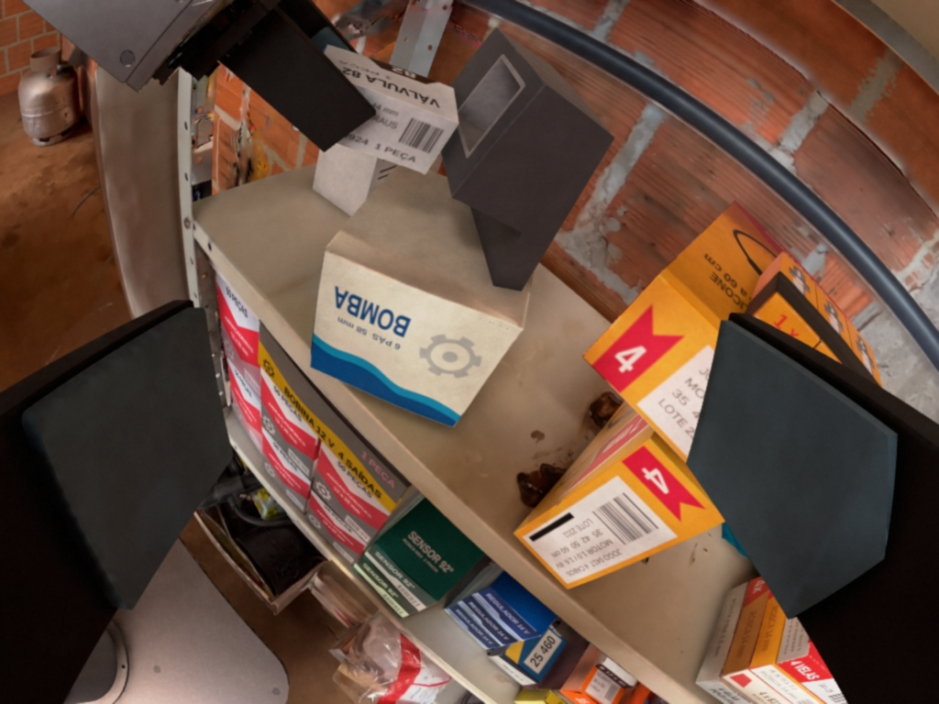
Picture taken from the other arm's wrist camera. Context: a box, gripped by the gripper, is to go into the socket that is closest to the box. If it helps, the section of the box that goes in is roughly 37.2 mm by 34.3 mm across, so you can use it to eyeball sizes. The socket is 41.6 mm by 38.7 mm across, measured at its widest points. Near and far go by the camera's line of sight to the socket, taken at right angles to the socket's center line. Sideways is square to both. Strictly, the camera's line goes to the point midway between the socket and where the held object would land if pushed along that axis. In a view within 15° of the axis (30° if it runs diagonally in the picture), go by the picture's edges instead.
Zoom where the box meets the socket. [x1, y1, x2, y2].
[280, 0, 580, 300]
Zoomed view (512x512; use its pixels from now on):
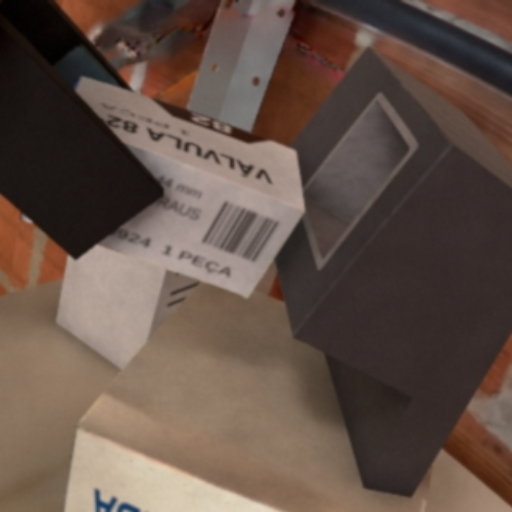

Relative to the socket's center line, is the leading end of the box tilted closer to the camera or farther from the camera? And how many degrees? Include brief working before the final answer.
If it were straight, the box would be seen about 71° from end-on
It's seen about 72° from end-on
Its back end leans 72 - 71 = 1° farther from the camera, so its leading end points closer to the camera
So: closer, 1 degree

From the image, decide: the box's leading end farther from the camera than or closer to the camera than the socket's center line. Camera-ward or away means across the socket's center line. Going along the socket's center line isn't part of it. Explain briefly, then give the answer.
Leading end at x=273, y=222, socket at x=351, y=175
Gap along the axis ≈ 6.5 mm
Pushed straight in, it lands at x=290, y=232
Its miss has a component of 21.3 px farther from the camera
Scale that way ≈ 1.27 px/mm
Offset = 21.3 / 1.27 = 16.8 mm
So: farther

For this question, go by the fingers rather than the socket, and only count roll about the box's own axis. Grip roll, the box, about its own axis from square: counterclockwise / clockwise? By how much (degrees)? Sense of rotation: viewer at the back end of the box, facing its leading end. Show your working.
Across its leading end, its midline runs from x=246, y=263 to x=302, y=179
Square in the fingers, that would run from x=246, y=267 to x=301, y=176
So it's rolled about 7° clockwise
So: clockwise, 7 degrees

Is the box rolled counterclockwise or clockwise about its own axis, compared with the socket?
clockwise
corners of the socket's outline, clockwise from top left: x=377, y=99, x=413, y=150, x=322, y=259, x=300, y=196
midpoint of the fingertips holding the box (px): x=120, y=186
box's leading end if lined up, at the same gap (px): x=332, y=163
